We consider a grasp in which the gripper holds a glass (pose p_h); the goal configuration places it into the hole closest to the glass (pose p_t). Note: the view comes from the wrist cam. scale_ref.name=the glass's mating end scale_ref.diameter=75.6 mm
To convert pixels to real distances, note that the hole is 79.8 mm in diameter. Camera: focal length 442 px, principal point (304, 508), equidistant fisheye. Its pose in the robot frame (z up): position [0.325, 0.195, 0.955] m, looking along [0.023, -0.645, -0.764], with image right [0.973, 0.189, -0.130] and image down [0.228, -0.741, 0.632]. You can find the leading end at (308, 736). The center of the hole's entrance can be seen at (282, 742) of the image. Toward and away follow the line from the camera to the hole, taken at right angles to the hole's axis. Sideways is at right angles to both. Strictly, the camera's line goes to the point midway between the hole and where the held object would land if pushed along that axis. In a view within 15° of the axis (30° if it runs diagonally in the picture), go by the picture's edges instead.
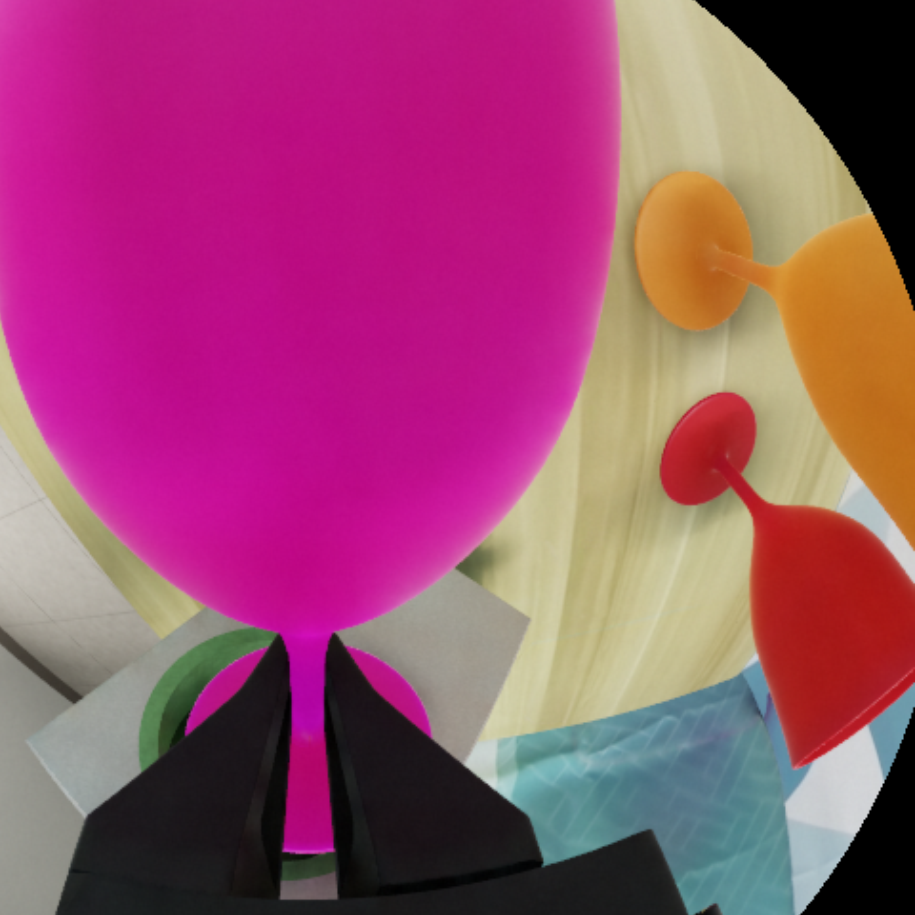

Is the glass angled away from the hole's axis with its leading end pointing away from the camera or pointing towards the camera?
towards
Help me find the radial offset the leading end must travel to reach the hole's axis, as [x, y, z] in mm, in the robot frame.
[-6.6, 0.0, -0.3]
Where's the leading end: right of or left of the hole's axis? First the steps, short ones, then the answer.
Leading end at (308, 736), hole at (282, 742)
Gap along the axis ≈ 10.6 mm
Pushed straight in, it lands at (301, 746)
Its miss has a component of 19.4 px right
Scale that way ≈ 3.06 px/mm
Offset = 19.4 / 3.06 = 6.3 mm
Final answer: right
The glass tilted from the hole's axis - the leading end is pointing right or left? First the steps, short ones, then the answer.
Leading end at (308, 736)
50 mm back along its center line: (306, 634)
If it were straight, that would be at (353, 660)
The difference has a component of 54.7 px left
At about 4.58 px/mm, that's 54.7 / 4.58 = 11.9 mm
Its rear end leans asin(11.9 / 50) = 14° that way, so its leading end points right
Final answer: right
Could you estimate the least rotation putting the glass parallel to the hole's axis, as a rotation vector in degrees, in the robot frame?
[6, 0, -13]
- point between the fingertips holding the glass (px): (307, 648)
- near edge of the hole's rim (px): (220, 844)
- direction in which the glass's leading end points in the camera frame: [0.01, 0.83, 0.55]
